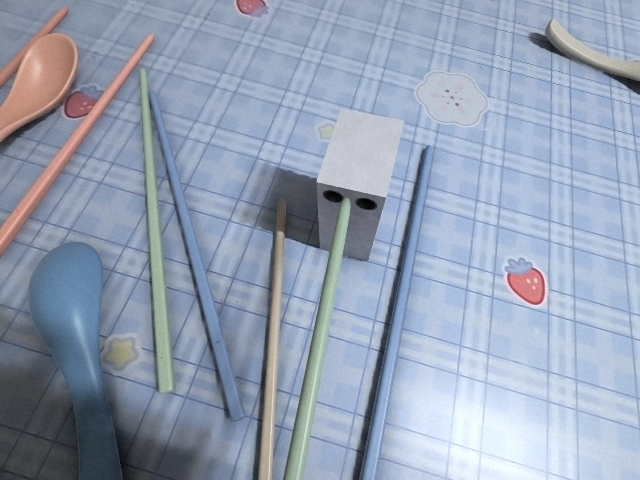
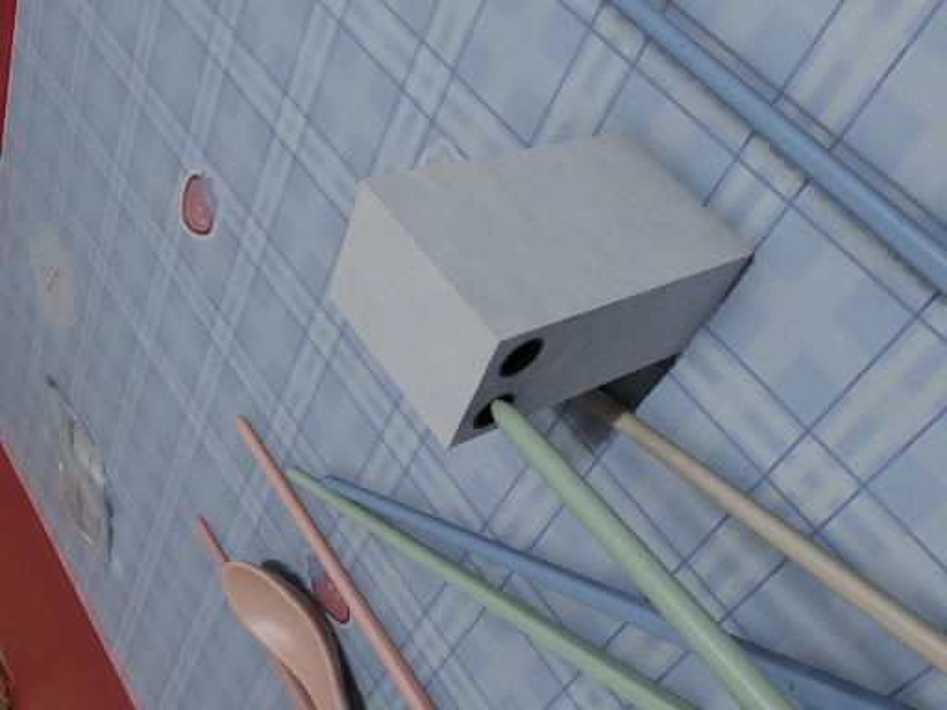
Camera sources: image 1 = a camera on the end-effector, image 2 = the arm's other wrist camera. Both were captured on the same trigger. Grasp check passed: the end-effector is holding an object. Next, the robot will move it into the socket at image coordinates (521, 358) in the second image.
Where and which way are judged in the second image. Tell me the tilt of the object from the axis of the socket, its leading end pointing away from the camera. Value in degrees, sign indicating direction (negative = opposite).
4

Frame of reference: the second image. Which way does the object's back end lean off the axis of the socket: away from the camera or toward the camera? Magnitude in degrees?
toward, 4°

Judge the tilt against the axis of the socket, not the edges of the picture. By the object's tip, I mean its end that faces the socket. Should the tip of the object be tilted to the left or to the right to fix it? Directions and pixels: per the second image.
The tip should be tilted to the right.

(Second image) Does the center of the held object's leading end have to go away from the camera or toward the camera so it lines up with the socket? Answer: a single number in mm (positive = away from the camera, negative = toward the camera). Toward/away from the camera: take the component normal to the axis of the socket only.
-3.9

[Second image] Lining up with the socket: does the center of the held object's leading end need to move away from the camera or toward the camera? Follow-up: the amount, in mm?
toward, 3.9 mm
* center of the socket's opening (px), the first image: (366, 204)
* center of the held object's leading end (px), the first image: (346, 197)
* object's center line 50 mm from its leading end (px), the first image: (325, 306)
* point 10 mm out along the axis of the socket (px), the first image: (361, 222)
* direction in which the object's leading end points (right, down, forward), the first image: [0.19, -0.89, 0.42]
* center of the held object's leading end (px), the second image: (493, 401)
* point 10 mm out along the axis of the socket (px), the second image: (555, 397)
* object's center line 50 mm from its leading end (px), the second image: (682, 610)
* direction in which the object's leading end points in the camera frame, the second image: [-0.59, -0.65, 0.48]
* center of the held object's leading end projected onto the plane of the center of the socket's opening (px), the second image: (488, 395)
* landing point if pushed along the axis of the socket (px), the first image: (347, 194)

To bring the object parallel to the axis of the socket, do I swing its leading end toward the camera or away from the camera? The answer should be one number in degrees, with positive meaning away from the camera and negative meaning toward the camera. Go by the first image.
-1
